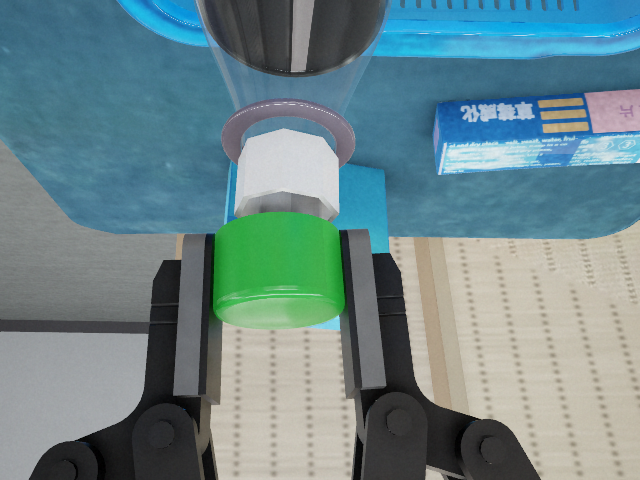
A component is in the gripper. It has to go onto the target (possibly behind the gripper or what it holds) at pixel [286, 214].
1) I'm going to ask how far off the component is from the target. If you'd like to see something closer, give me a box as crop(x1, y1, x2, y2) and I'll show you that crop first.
crop(150, 140, 380, 370)
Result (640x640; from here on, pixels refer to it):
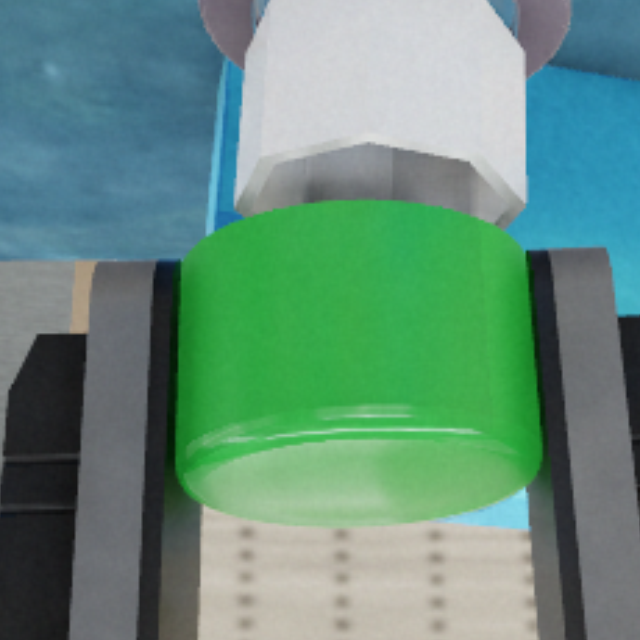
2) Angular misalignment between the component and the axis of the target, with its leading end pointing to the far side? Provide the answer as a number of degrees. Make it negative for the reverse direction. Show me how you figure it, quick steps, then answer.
Leading end at (355, 277)
10 mm back along its center line: (358, 384)
If it were straight, that would be at (351, 383)
The difference has a component of 0.9 px to the far side
At about 4.17 px/mm, that's 0.9 / 4.17 = 0.2 mm
Its rear end leans asin(0.2 / 10) = 1° that way, so its leading end points to the near side
=> -1
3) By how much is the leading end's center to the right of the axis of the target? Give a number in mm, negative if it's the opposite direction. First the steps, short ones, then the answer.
Leading end at (355, 277), target at (379, 207)
Gap along the axis ≈ 4.3 mm
Pushed straight on, it lands at (357, 234)
Its miss has a component of 21.6 px left
Scale that way ≈ 11.37 px/mm
Offset = 21.6 / 11.37 = 1.9 mm
=> -1.9
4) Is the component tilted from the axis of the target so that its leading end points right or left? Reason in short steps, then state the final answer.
Leading end at (355, 277)
10 mm back along its center line: (358, 384)
If it were straight, that would be at (351, 383)
The difference has a component of 7.0 px right
At about 11.7 px/mm, that's 7.0 / 11.7 = 0.6 mm
Its rear end leans asin(0.6 / 10) = 3° that way, so its leading end points left
=> left
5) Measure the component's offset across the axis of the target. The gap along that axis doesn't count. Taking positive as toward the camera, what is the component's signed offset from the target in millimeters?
-5.4 mm
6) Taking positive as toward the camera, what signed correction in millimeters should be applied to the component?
+5.4 mm
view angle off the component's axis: 66°
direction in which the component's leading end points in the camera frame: [-0.06, -0.91, 0.40]
